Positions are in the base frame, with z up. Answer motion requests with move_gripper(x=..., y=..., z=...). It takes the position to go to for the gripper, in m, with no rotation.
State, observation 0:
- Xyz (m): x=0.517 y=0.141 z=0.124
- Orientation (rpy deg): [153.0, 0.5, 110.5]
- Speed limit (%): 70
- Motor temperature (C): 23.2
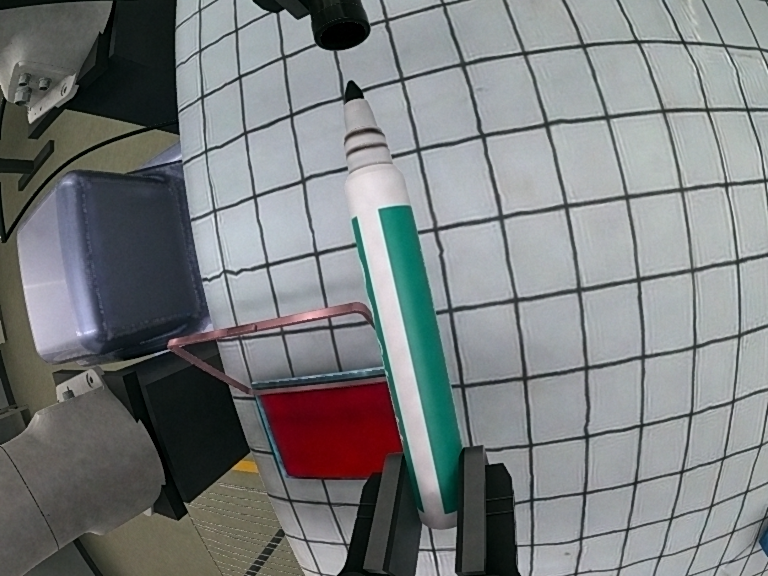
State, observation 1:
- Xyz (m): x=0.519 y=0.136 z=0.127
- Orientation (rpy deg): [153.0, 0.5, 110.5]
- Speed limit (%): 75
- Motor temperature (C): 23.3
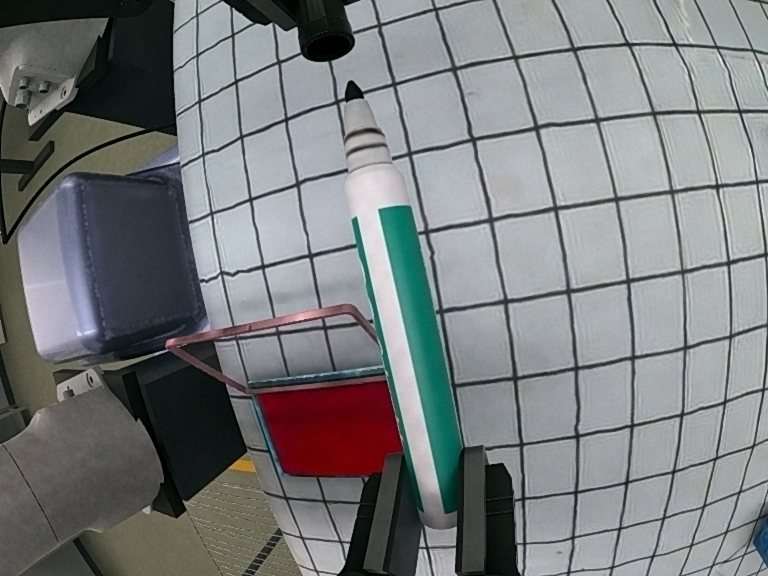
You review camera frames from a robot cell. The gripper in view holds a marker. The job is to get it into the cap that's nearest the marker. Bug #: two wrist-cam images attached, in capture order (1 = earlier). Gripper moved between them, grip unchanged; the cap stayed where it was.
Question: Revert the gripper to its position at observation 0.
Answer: move_gripper(x=0.517, y=0.141, z=0.124)
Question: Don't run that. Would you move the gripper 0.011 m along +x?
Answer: move_gripper(x=0.530, y=0.136, z=0.127)
